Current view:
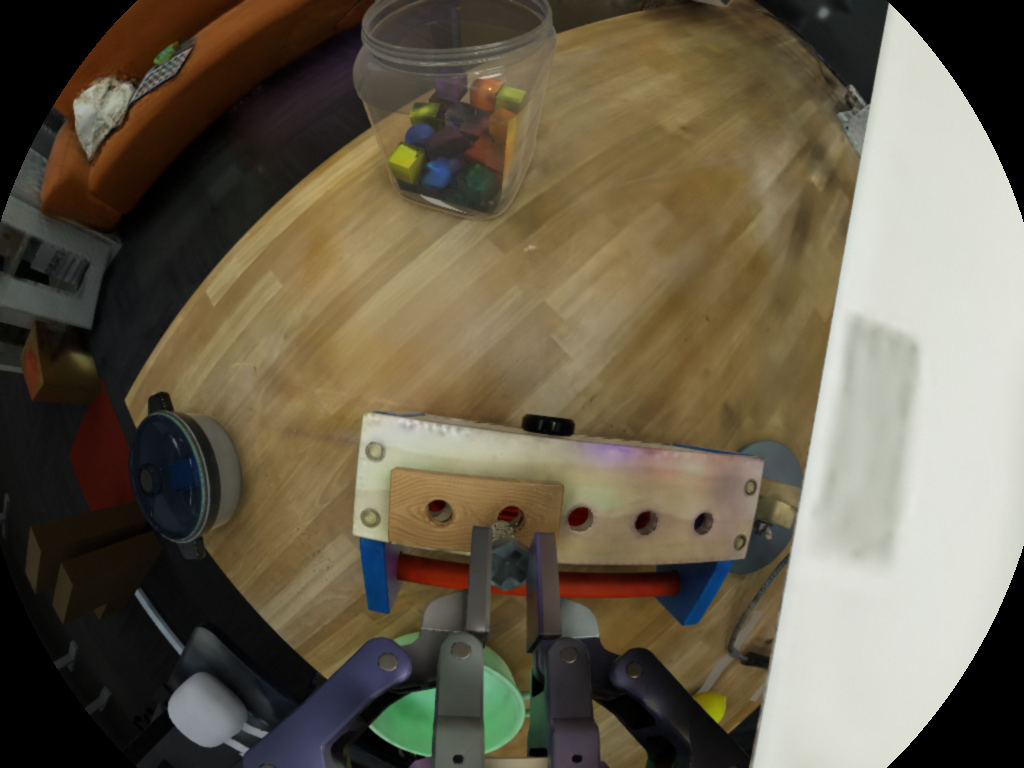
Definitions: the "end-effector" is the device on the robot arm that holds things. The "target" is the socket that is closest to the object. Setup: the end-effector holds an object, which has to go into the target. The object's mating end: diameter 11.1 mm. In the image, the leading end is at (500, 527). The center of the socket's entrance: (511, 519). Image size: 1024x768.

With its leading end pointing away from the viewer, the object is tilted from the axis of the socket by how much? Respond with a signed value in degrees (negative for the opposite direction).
1
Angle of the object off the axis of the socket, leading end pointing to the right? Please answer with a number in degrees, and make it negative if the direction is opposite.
-1
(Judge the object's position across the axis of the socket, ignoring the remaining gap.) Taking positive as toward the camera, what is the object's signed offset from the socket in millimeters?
-2 mm
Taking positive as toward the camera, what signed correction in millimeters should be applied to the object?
+2 mm
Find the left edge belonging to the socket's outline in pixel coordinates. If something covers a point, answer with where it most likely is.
(498, 521)
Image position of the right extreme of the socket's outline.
(524, 516)
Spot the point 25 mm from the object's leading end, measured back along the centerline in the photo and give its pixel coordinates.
(503, 544)
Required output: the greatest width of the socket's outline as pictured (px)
27 px
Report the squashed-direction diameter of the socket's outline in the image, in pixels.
25 px
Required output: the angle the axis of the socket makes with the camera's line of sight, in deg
17°
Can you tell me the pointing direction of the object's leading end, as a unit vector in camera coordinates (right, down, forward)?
[-0.08, 0.08, 0.99]
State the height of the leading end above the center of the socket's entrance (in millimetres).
5 mm
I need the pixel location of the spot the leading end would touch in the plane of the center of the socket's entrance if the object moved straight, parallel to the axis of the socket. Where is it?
(500, 524)
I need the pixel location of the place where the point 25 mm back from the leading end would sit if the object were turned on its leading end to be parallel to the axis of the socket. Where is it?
(502, 545)
